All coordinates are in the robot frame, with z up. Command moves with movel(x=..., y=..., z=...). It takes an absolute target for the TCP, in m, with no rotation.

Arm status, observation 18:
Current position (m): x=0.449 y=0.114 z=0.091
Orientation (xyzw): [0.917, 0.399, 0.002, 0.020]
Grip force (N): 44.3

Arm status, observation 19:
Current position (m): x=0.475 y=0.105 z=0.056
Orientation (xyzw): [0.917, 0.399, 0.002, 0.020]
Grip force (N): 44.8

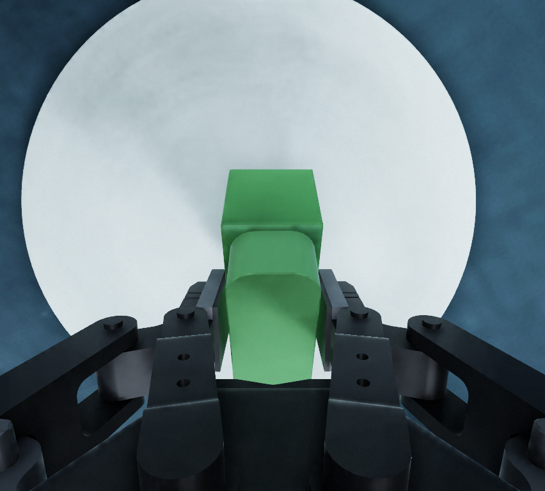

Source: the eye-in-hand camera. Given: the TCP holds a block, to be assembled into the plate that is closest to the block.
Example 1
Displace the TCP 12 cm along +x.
movel(x=0.595, y=0.105, z=0.056)
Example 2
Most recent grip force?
44.8 N
